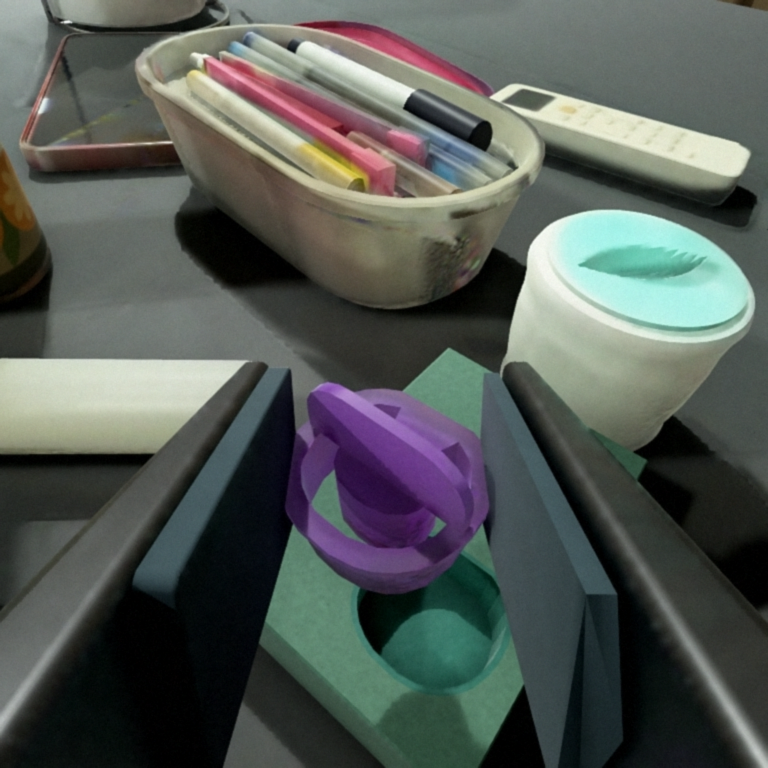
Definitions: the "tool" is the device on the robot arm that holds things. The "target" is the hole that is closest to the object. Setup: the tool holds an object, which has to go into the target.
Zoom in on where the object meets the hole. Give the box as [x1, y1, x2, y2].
[190, 358, 600, 768]
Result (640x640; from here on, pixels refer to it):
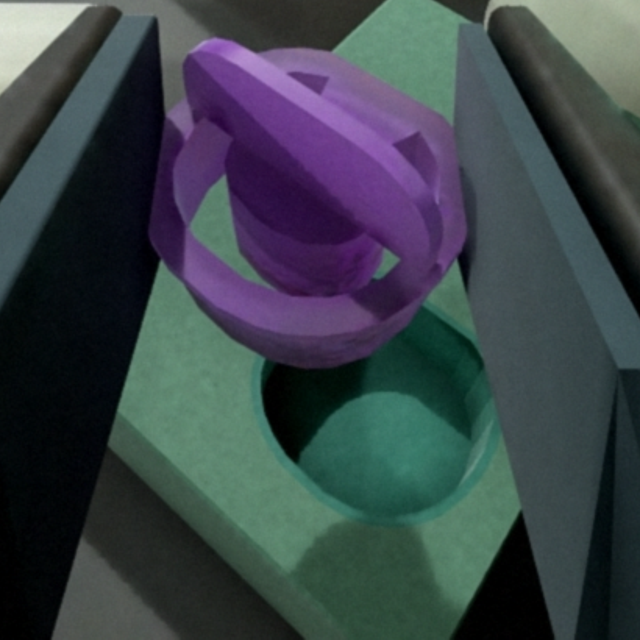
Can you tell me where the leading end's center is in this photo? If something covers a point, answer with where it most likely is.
(307, 237)
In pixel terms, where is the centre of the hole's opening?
(377, 385)
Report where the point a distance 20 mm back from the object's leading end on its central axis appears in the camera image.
(305, 115)
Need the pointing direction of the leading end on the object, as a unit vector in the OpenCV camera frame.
[0.01, 0.66, 0.75]
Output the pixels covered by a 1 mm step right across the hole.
7.8
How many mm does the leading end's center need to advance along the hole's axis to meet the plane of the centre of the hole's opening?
35.7 mm
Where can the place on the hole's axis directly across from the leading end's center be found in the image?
(424, 254)
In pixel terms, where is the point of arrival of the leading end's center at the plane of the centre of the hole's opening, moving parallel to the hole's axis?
(288, 371)
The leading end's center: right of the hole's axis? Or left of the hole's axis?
left
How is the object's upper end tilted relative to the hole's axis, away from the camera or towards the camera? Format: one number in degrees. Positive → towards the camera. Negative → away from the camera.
+1
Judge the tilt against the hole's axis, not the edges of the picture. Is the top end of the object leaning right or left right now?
Left
